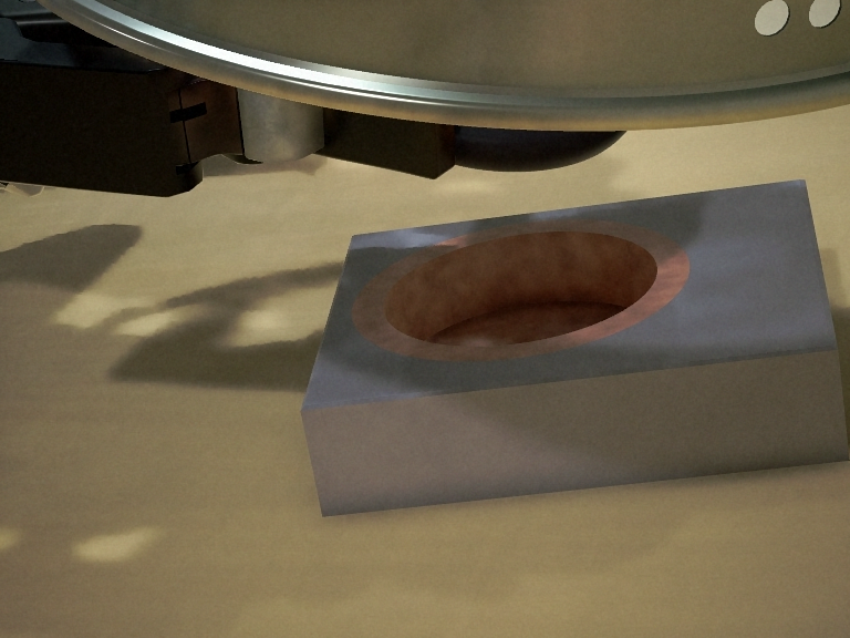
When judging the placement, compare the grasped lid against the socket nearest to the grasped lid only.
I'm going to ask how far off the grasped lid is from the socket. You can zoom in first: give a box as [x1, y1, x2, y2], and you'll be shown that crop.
[260, 0, 790, 530]
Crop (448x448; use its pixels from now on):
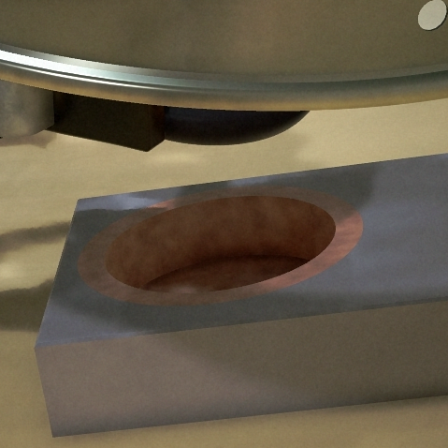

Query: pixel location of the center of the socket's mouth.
(219, 242)

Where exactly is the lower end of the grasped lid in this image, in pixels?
(204, 104)

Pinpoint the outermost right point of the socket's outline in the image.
(335, 223)

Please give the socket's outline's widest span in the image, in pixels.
233

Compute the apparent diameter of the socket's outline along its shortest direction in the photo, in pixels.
91

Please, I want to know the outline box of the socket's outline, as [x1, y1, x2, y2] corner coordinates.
[104, 195, 335, 293]

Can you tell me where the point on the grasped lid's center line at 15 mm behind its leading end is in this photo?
(208, 46)

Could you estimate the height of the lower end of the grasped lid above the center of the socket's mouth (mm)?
37

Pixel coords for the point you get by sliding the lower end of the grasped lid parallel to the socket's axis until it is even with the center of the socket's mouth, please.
(227, 243)

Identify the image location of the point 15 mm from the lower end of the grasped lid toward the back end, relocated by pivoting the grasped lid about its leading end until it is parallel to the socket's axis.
(195, 44)

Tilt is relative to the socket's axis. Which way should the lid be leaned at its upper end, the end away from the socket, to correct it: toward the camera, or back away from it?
Back away from it

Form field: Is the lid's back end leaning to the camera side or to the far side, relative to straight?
The back end leans 8° to the camera side.

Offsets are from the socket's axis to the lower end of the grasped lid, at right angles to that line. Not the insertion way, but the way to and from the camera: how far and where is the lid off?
2 mm too close to the camera

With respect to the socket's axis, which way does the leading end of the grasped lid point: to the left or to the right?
left

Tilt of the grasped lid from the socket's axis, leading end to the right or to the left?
left
